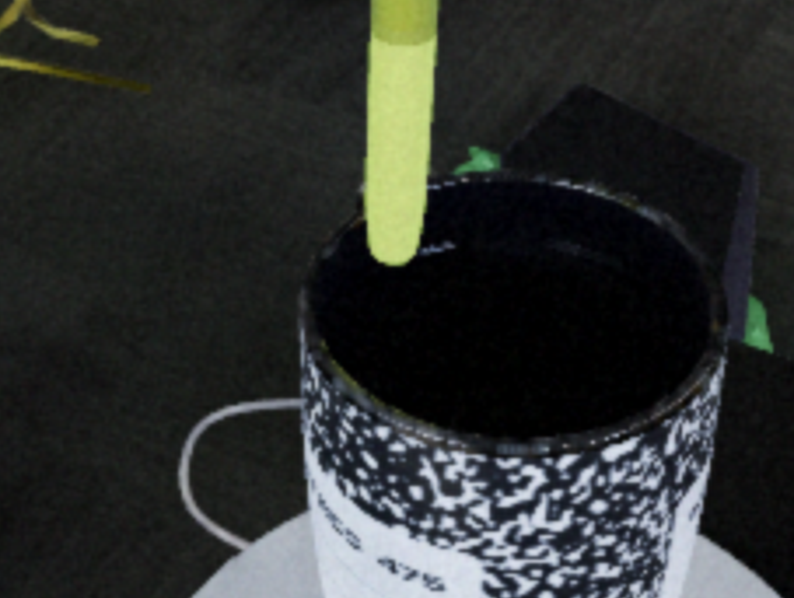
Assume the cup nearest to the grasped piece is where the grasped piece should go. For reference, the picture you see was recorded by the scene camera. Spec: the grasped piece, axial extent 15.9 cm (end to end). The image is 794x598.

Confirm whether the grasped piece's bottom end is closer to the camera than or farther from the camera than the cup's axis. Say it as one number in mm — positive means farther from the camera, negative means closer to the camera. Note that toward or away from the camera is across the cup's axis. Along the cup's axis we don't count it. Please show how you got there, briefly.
Leading end at x=392, y=254, cup at x=512, y=293
Gap along the axis ≈ 3.0 mm
Pushed straight in, it lands at x=393, y=265
Its miss has a component of 25.6 px farther from the camera
Scale that way ≈ 3.13 px/mm
Offset = 25.6 / 3.13 = 8.2 mm
=> +8.2
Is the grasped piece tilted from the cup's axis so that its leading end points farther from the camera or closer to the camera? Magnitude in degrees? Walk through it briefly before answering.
If it were straight, the grasped piece would be seen about 51° from end-on
It's seen about 55° from end-on
Its top leans 55 - 51 = 4° farther from the camera, so its leading end points closer to the camera
=> closer, 4°
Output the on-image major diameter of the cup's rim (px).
399 px
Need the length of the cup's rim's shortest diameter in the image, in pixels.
258 px
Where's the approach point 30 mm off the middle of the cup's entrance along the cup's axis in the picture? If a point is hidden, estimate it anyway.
x=518, y=173
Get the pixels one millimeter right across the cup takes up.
5.0
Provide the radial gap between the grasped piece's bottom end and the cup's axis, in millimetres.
25.8 mm
